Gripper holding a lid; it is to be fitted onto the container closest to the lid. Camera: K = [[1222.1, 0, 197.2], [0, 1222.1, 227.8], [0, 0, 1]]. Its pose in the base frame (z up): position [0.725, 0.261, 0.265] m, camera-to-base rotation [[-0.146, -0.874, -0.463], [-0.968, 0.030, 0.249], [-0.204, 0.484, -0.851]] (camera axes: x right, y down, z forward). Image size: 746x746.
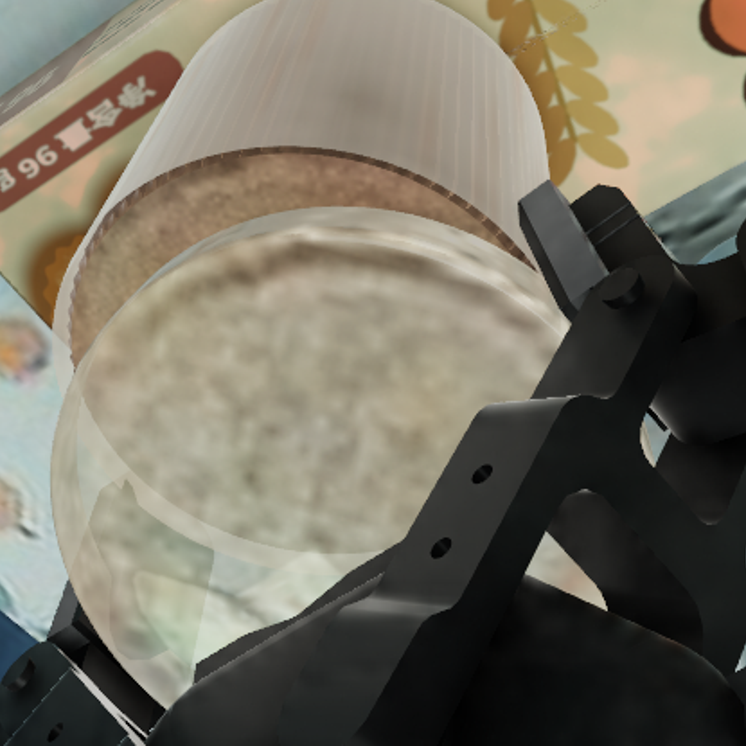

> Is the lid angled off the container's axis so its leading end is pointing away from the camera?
Yes

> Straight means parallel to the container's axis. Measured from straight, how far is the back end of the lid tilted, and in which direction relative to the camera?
13°, toward the camera

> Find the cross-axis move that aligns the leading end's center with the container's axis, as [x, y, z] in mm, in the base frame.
[7.7, 7.8, 0.0]

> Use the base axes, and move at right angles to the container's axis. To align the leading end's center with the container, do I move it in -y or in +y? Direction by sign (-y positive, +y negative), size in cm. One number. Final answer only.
-0.8

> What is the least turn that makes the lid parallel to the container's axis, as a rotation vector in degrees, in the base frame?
[1, -14, 0]

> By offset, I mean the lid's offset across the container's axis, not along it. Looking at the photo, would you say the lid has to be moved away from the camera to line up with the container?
No

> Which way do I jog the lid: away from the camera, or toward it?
toward

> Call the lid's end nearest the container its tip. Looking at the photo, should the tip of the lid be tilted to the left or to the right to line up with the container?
To the left.

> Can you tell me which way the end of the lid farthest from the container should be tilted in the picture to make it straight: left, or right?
Right

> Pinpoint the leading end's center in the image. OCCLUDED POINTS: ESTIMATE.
(349, 486)

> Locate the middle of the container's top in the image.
(303, 372)

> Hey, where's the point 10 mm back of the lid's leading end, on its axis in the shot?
(339, 520)

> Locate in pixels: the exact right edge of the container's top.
(554, 421)

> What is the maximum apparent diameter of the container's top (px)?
496

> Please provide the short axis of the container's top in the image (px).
397

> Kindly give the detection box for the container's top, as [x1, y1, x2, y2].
[68, 150, 558, 555]

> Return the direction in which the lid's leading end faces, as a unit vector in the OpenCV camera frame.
[0.25, -0.26, 0.93]

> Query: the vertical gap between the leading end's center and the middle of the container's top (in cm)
1.7

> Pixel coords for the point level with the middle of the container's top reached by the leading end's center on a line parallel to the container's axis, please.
(359, 413)

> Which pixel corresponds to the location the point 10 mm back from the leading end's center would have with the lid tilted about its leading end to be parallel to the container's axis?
(341, 536)
